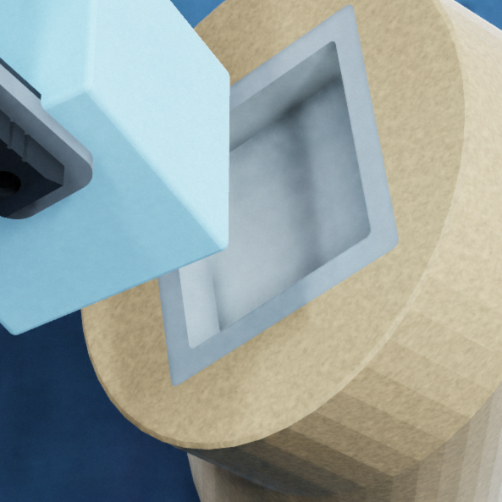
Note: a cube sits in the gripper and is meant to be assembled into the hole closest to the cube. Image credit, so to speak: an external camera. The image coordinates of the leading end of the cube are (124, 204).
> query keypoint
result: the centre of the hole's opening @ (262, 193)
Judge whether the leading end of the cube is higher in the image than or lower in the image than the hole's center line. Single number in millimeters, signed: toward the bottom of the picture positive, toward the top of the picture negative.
15.0
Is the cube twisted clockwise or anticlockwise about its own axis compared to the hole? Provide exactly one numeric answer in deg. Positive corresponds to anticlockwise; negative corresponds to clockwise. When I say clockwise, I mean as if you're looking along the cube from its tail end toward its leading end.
-1
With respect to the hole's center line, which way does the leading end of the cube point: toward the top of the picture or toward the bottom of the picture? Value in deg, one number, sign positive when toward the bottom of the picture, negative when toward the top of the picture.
17
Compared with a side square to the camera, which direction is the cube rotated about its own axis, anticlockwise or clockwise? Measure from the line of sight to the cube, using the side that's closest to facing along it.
Clockwise
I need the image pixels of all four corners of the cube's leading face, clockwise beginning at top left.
(27, 162), (232, 73), (230, 250), (12, 339)
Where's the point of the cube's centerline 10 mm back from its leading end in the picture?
(97, 173)
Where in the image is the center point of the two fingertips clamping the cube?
(46, 80)
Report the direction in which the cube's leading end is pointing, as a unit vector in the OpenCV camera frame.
[0.52, 0.64, 0.57]
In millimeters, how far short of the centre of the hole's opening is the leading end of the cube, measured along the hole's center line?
33.2 mm
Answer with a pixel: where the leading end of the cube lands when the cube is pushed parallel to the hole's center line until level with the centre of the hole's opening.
(237, 262)
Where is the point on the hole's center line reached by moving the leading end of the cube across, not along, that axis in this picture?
(150, 133)
